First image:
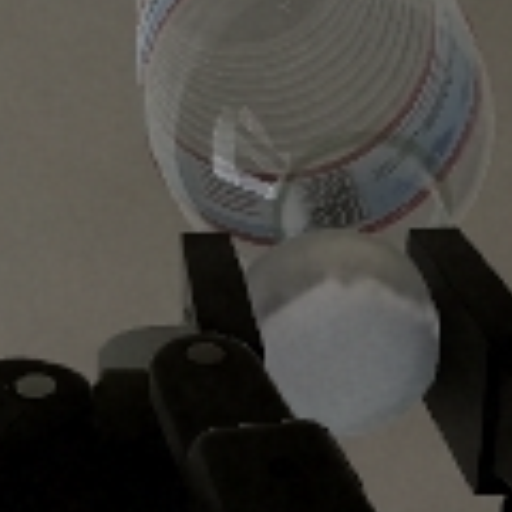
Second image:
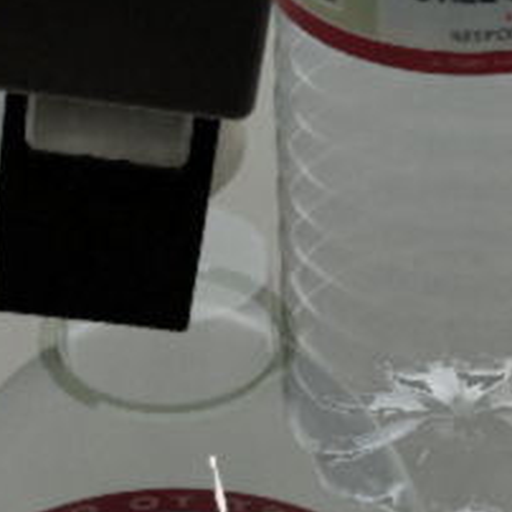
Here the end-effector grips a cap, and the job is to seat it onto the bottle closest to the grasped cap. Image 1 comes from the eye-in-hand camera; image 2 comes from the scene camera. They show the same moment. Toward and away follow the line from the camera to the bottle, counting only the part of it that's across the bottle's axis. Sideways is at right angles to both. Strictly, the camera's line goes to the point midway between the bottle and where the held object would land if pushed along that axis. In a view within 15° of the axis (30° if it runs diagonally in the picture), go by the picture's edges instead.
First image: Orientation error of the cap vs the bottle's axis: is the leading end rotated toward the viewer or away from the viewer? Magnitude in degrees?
toward, 1°
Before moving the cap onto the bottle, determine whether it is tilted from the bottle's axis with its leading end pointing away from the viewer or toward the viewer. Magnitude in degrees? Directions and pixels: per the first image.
toward, 1°
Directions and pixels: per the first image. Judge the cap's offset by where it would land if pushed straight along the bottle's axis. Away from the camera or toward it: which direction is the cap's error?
Away from the camera.
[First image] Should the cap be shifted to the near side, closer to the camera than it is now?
Yes
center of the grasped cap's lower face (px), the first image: (325, 314)
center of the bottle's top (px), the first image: (375, 247)
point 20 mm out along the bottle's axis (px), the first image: (409, 321)
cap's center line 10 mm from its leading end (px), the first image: (339, 354)
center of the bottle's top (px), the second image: (165, 261)
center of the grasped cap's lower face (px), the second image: (112, 151)
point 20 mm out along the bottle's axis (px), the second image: (161, 105)
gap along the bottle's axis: 8.3 mm
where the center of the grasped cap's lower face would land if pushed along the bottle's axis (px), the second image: (115, 214)
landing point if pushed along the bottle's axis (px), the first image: (315, 284)
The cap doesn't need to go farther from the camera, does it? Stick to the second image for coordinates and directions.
No, it doesn't.
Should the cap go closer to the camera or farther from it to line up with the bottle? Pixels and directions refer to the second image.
Closer
